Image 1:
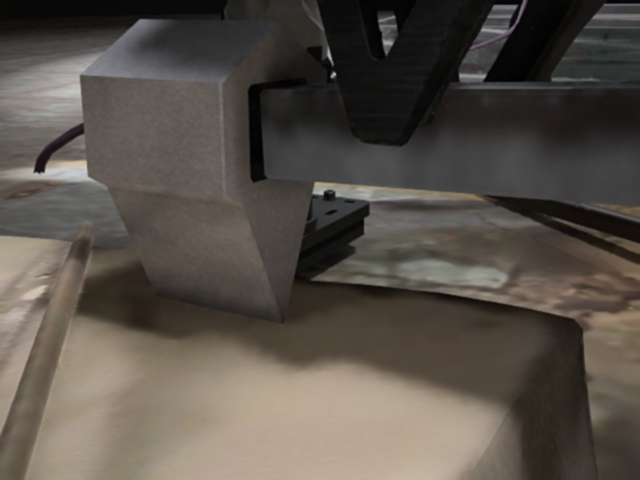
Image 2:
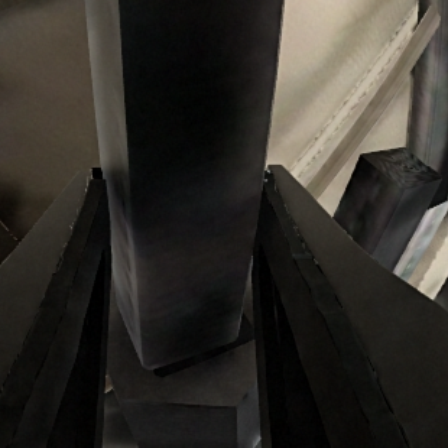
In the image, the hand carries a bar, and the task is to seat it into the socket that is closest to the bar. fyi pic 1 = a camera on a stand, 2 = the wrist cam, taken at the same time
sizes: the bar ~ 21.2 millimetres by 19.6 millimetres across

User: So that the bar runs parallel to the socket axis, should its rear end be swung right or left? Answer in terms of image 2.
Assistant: left
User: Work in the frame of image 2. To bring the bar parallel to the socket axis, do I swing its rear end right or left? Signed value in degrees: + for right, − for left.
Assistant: -6
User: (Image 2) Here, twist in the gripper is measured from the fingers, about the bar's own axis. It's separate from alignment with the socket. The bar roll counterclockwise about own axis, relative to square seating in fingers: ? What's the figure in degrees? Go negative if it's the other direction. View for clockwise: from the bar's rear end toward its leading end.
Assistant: 21
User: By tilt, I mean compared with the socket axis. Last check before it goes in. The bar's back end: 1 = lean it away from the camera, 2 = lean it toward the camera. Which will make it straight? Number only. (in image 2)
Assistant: 1
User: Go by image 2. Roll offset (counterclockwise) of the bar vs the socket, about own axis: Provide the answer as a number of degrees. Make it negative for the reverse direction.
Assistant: -1
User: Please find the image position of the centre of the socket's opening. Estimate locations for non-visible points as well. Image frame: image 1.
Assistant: [279, 128]
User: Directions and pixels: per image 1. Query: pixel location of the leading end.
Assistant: [292, 129]
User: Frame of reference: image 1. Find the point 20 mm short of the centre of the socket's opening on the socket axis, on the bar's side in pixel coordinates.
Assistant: [355, 135]
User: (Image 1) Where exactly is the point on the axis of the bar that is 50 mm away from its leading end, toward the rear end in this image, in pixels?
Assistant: [490, 136]
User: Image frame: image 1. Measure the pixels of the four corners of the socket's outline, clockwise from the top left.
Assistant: [247, 85], [307, 76], [308, 166], [250, 183]
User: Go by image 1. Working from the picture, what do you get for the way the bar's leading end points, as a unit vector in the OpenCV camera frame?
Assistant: [-0.79, -0.10, 0.60]
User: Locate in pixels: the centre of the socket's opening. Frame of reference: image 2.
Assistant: [189, 321]
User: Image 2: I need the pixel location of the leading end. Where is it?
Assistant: [176, 320]
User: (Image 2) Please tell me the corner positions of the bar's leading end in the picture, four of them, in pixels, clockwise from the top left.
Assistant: [115, 299], [203, 272], [240, 339], [144, 371]
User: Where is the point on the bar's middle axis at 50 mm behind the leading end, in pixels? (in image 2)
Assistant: [178, 152]
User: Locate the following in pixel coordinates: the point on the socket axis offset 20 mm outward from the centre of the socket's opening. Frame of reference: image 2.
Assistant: [180, 267]
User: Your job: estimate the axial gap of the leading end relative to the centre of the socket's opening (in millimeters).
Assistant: 1.7 mm
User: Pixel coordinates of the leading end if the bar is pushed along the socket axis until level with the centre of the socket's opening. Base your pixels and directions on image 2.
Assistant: [176, 324]
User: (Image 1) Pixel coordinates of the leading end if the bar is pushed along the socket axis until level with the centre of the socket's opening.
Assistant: [286, 129]
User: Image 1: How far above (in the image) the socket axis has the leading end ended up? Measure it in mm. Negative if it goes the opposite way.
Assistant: -0.1
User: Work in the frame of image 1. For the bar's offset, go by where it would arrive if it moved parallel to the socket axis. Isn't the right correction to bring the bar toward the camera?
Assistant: Yes
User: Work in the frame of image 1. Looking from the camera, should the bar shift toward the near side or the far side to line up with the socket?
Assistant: Near side
